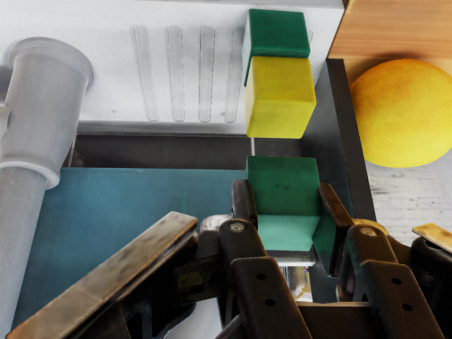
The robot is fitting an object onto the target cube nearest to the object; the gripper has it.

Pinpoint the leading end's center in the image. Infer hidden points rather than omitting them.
[276, 176]

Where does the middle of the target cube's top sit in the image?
[279, 122]

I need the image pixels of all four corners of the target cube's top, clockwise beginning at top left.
[254, 102], [317, 104], [301, 139], [246, 138]

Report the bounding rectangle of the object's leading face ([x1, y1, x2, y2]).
[241, 154, 315, 196]

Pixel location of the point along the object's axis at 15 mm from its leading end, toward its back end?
[279, 204]

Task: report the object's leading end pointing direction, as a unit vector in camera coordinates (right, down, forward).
[0.01, -0.78, 0.62]

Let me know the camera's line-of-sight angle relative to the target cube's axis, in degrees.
55

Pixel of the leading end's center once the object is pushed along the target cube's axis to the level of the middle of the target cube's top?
[271, 123]

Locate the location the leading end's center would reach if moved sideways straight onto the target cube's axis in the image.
[285, 176]

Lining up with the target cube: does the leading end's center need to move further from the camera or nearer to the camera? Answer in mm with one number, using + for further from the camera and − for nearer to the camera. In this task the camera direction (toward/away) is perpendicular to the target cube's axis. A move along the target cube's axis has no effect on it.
-0.1

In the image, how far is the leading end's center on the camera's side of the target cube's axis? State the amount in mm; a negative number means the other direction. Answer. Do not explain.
-0.1

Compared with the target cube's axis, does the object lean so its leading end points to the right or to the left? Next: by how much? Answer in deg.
0°

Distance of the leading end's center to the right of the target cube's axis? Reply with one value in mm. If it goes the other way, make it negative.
-4.0

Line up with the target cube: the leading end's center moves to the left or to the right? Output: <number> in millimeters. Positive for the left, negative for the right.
-4.0

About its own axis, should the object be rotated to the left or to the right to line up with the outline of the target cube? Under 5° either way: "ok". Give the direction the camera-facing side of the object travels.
ok

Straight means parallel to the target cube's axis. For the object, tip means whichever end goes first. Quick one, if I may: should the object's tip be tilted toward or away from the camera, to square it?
Toward

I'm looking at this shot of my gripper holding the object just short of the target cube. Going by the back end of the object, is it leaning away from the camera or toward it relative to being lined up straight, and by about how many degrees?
Toward the camera, 10°

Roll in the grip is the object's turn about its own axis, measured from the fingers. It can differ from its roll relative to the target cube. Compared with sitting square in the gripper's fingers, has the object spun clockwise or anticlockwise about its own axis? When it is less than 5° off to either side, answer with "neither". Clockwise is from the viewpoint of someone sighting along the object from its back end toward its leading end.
neither

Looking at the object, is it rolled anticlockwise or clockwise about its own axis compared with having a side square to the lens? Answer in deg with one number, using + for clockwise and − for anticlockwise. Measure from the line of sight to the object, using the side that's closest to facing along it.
12
